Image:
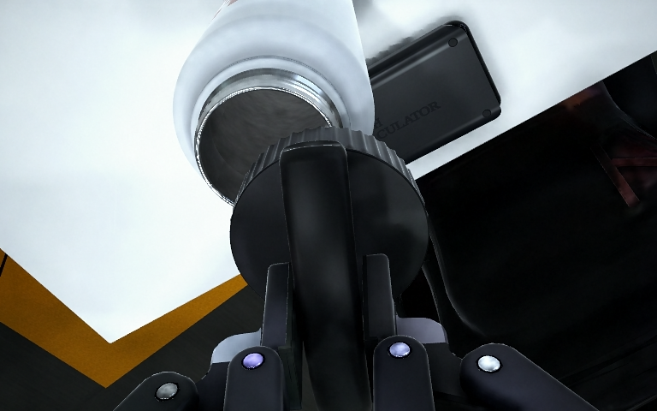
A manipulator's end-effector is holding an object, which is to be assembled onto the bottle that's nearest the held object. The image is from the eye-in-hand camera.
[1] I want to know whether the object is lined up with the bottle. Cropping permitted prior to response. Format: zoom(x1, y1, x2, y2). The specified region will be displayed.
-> zoom(100, 0, 490, 390)
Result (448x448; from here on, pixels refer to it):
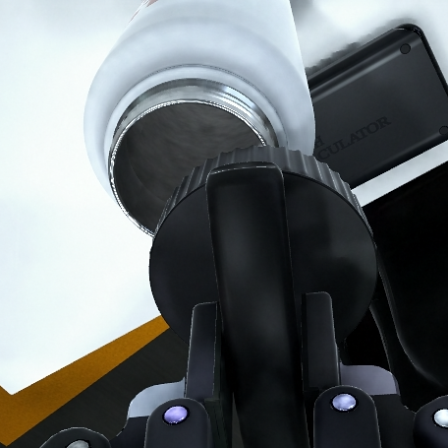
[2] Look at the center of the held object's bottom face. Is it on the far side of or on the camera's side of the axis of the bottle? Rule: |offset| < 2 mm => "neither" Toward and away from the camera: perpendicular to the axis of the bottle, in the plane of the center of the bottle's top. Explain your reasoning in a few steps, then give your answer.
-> Leading end at [262, 243], bottle at [193, 179]
Gap along the axis ≈ 20.5 mm
Pushed straight on, it lands at [261, 212]
Its miss has a component of 28.8 px away from the camera
Scale that way ≈ 2.54 px/mm
Offset = 28.8 / 2.54 = 11.3 mm
Answer: far side
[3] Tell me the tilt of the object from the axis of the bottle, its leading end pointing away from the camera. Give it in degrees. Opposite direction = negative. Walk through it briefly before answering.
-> Leading end at [262, 243]
50 mm back along its center line: [265, 332]
If it were straight, that would be at [265, 343]
The difference has a component of 11.1 px towards the camera
At about 2.97 px/mm, that's 11.1 / 2.97 = 3.7 mm
Its rear end leans asin(3.7 / 50) = 4° that way, so its leading end points away from the camera
Answer: 4
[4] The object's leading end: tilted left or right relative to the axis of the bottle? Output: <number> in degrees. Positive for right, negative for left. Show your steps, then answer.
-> Leading end at [262, 243]
50 mm back along its center line: [265, 332]
If it were straight, that would be at [265, 343]
The difference has a component of 1.8 px left
At about 3.81 px/mm, that's 1.8 / 3.81 = 0.5 mm
Its rear end leans asin(0.5 / 50) = 1° that way, so its leading end points right
Answer: 1
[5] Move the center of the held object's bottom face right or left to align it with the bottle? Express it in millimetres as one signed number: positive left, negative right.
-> 24.6
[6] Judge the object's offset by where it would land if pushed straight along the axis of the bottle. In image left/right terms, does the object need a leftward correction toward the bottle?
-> Yes
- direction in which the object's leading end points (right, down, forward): [-0.01, -0.46, 0.89]
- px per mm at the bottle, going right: 2.9
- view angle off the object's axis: 28°
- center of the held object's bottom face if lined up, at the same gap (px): [188, 208]
